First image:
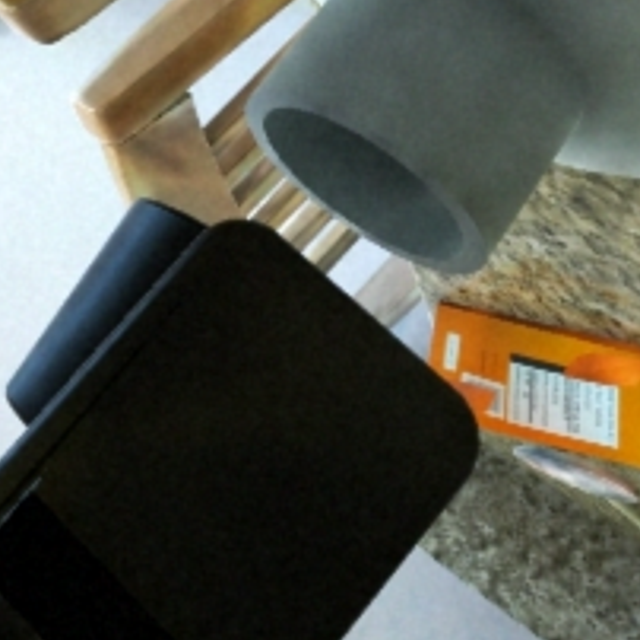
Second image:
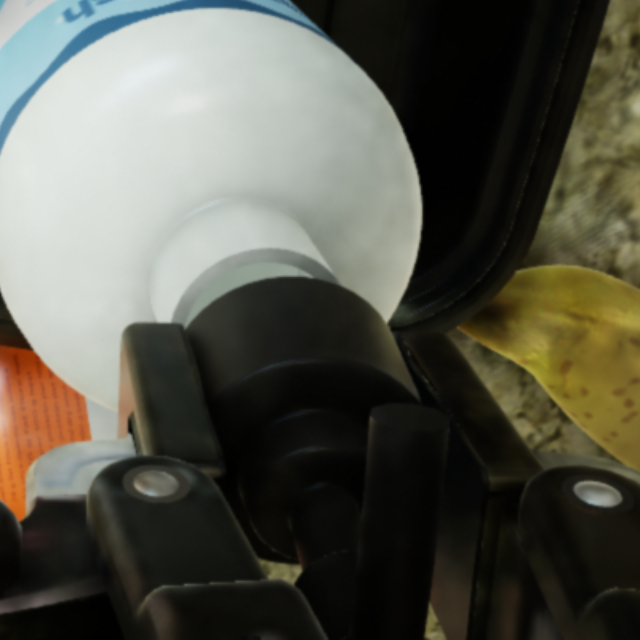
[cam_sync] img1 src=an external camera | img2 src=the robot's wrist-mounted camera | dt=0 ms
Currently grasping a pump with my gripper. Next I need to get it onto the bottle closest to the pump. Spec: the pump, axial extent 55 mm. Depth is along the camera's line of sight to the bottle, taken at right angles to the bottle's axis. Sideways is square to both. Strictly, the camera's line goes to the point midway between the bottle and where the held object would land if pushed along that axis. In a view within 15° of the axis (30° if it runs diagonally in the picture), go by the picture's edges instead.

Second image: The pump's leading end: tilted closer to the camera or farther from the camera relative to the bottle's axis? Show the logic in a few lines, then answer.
Leading end at [282, 373]
30 mm back along its center line: [330, 535]
If it were straight, that would be at [358, 516]
The difference has a component of 6.3 px farther from the camera
At about 8.09 px/mm, that's 6.3 / 8.09 = 0.8 mm
Its rear end leans asin(0.8 / 30) = 2° that way, so its leading end points closer to the camera
=> closer
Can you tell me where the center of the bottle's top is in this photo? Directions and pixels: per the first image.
[357, 186]
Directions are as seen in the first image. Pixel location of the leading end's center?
[275, 289]
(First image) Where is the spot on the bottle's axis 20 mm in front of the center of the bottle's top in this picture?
[216, 377]
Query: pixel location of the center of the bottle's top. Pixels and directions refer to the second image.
[260, 333]
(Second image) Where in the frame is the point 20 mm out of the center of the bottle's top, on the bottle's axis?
[302, 412]
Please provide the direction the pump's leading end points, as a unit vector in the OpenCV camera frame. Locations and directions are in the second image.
[0.00, -0.42, 0.91]
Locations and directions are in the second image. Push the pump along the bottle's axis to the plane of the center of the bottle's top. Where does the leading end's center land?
[260, 330]
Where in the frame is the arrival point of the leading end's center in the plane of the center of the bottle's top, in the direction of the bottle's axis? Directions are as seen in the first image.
[353, 184]
